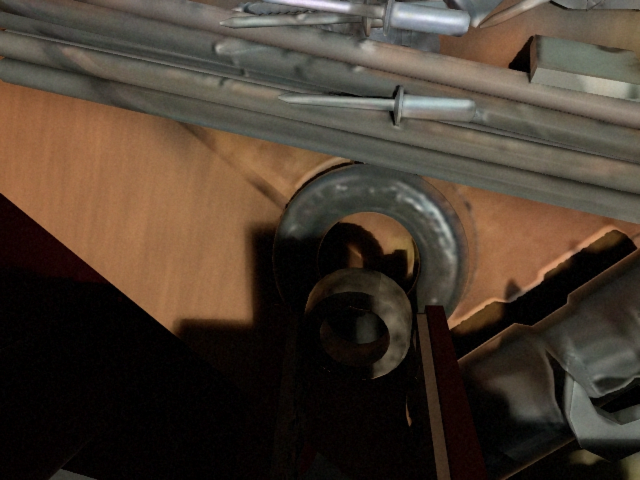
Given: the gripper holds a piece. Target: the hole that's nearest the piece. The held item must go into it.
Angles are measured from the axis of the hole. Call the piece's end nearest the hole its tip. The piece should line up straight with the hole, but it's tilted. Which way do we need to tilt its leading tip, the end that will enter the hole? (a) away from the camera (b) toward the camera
a
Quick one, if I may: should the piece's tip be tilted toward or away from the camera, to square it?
Away
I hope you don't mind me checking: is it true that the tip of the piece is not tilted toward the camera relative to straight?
No
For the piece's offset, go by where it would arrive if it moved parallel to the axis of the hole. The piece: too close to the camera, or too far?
Too far
